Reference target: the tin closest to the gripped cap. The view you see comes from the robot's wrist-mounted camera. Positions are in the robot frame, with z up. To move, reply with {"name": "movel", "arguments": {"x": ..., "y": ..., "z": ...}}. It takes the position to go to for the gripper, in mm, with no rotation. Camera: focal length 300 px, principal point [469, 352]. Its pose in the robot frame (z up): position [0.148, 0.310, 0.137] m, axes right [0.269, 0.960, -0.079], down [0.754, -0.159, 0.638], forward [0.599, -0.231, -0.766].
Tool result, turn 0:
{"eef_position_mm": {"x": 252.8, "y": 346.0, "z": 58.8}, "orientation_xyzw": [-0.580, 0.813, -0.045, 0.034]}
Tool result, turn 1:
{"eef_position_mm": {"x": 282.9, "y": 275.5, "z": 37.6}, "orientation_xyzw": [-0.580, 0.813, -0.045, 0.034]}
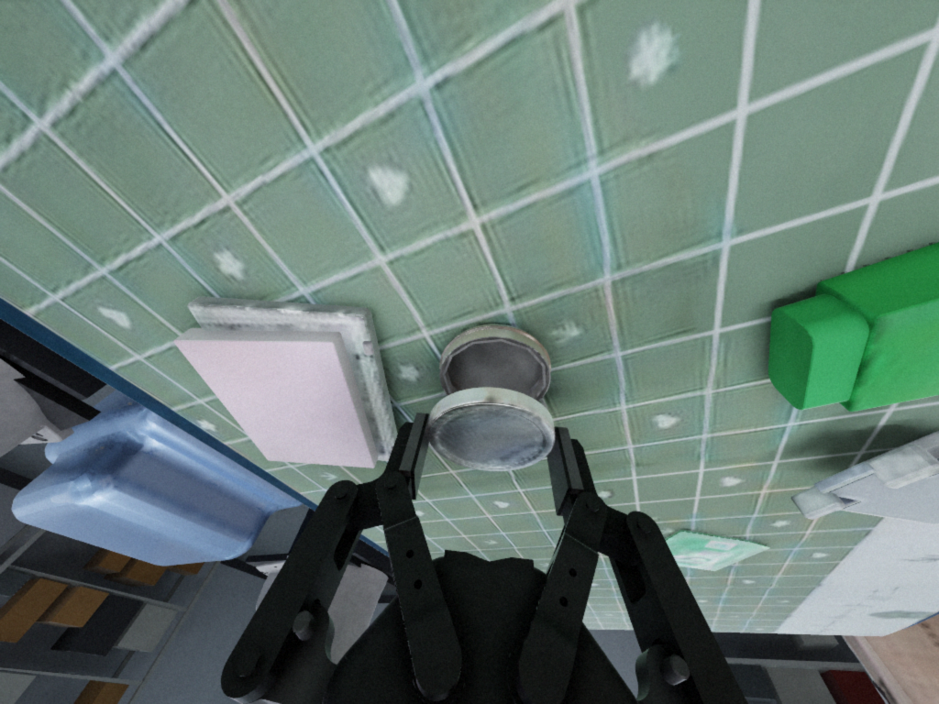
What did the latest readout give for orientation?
[-0.580, 0.813, -0.045, 0.034]
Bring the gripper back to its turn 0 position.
{"name": "movel", "arguments": {"x": 252.8, "y": 346.0, "z": 58.8}}
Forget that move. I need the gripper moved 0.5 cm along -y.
{"name": "movel", "arguments": {"x": 282.9, "y": 270.5, "z": 37.6}}
